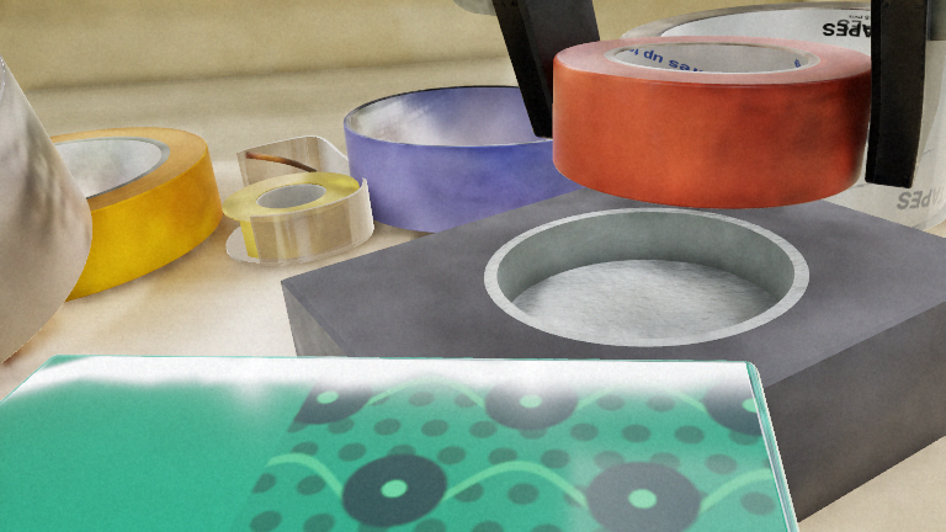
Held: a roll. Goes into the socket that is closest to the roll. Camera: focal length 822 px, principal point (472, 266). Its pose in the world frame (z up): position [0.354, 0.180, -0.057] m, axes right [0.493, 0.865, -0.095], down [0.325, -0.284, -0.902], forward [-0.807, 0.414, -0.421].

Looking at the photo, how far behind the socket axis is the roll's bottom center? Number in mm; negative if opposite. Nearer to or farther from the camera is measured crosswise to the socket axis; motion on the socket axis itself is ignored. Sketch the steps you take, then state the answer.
Bottom at (700, 161), socket at (640, 265)
Gap along the axis ≈ 18.5 mm
Pushed straight in, it lands at (698, 254)
Its miss has a component of 11.5 px away from the viewer
Scale that way ≈ 2.23 px/mm
Offset = 11.5 / 2.23 = 5.2 mm
Answer: 5.2
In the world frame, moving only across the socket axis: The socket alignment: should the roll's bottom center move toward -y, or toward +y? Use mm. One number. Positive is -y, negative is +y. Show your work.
Move to the right ≈ -10.7 mm, along [0.67, 0.74, 0.00]
Move away from the viewer ≈ -5.1 mm, along [-0.74, 0.67, 0.00]
y: -10.7 × 0.74 + -5.1 × 0.67 = -11.3 mm
Answer: 11.3
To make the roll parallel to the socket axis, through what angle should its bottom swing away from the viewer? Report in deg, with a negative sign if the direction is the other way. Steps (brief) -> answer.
If it were straight, the roll would be seen about 71° from end-on
It's seen about 74° from end-on
Its back end leans 74 - 71 = 3° away from the viewer, so its bottom points toward the viewer
Answer: 3
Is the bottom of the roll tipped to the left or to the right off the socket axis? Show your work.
Bottom at (700, 161)
10 mm back along its center line: (705, 107)
If it were straight, that would be at (701, 107)
The difference has a component of 3.7 px to the right
At about 5.87 px/mm, that's 3.7 / 5.87 = 0.6 mm
Its back end leans asin(0.6 / 10) = 3° that way, so its bottom points to the left
Answer: left
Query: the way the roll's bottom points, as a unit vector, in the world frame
[-0.01, -0.08, -1.00]
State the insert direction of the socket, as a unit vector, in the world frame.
[0.00, 0.00, -1.00]
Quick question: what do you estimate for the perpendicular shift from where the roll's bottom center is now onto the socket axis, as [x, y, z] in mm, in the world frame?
[-3.3, -11.4, 0.0]
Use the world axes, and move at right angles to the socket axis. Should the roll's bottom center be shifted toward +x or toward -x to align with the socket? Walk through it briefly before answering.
Move to the right ≈ -10.7 mm, along [0.67, 0.74, 0.00]
Move away from the viewer ≈ -5.1 mm, along [-0.74, 0.67, 0.00]
x: -10.7 × 0.67 + -5.1 × -0.74 = -3.4 mm
Answer: -x
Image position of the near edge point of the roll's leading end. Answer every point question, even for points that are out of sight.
(706, 210)
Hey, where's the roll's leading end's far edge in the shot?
(695, 126)
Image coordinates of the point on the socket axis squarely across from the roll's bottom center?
(639, 172)
